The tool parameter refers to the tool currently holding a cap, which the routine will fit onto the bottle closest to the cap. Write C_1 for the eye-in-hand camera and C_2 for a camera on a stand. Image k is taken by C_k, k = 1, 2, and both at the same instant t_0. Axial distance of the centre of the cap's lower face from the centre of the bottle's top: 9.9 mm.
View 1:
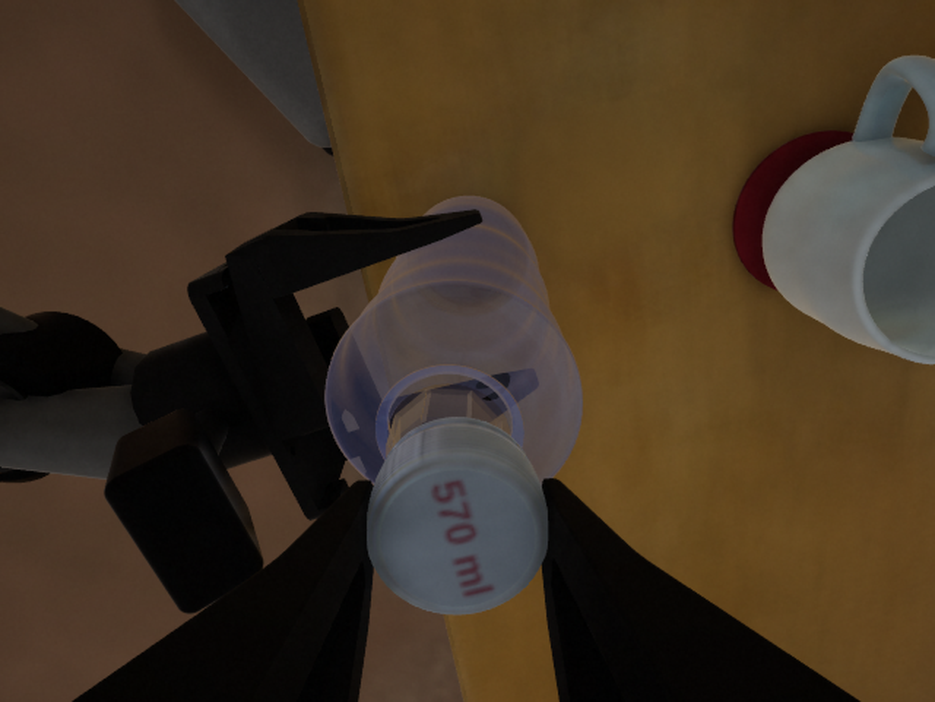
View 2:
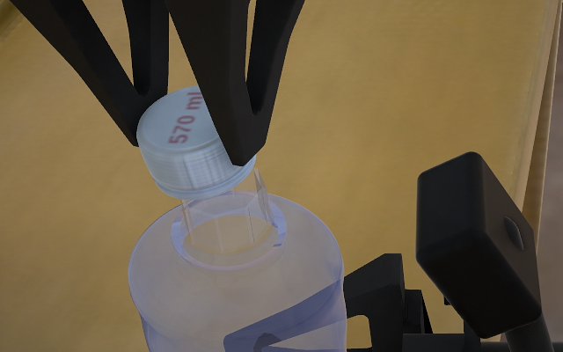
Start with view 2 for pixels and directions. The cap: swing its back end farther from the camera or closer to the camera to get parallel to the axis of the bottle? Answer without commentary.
farther
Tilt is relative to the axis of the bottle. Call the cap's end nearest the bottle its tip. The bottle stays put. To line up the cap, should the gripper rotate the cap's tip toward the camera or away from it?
Rotate the tip 2° toward the camera.
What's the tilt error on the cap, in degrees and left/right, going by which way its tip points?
6° right
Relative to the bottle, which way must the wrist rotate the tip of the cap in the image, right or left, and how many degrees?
Left, 6 degrees
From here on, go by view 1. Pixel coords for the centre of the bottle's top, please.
(444, 470)
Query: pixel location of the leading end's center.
(456, 488)
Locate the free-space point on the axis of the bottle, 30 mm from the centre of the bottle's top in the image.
(433, 562)
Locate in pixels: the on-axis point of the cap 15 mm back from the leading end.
(457, 529)
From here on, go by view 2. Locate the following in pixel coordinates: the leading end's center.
(205, 164)
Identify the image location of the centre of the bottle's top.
(221, 188)
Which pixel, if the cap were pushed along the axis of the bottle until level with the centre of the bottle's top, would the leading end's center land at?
(209, 189)
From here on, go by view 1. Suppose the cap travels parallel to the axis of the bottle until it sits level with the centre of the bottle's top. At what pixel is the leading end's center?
(458, 463)
